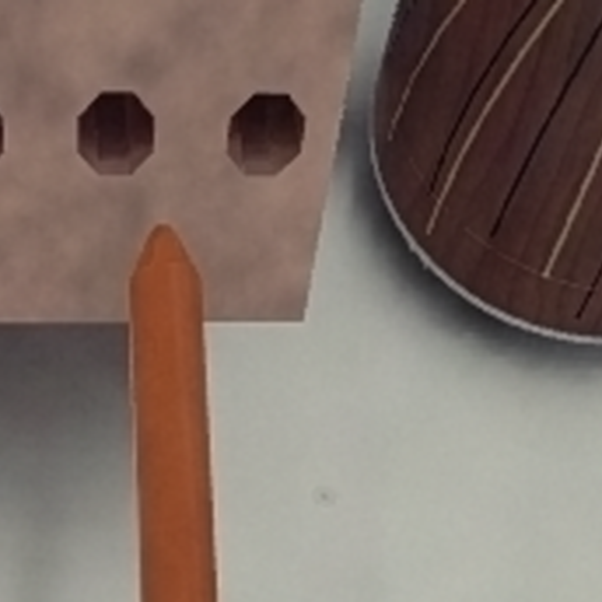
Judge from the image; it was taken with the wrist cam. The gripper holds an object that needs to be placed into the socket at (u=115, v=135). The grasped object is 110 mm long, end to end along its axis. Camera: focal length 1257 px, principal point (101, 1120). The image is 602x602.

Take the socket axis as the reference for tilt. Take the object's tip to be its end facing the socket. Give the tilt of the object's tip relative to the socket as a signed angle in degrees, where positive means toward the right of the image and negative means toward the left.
+2°
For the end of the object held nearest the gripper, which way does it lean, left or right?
left
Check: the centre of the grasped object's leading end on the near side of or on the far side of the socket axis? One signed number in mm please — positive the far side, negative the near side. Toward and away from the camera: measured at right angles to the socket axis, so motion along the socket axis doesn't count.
-5.0
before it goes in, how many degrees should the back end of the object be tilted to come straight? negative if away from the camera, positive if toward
+10°
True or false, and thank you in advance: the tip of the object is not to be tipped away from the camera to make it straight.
False
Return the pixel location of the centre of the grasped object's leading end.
(162, 236)
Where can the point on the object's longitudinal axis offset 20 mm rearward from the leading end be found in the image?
(170, 425)
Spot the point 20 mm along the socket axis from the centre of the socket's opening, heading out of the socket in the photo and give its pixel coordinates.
(125, 266)
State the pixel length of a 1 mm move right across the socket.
9.7
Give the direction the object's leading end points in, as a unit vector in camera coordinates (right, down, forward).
[-0.03, -0.98, 0.19]
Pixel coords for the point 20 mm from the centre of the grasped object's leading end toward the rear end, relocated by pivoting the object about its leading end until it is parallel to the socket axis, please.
(175, 391)
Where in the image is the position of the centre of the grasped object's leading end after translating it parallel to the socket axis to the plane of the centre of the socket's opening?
(148, 75)
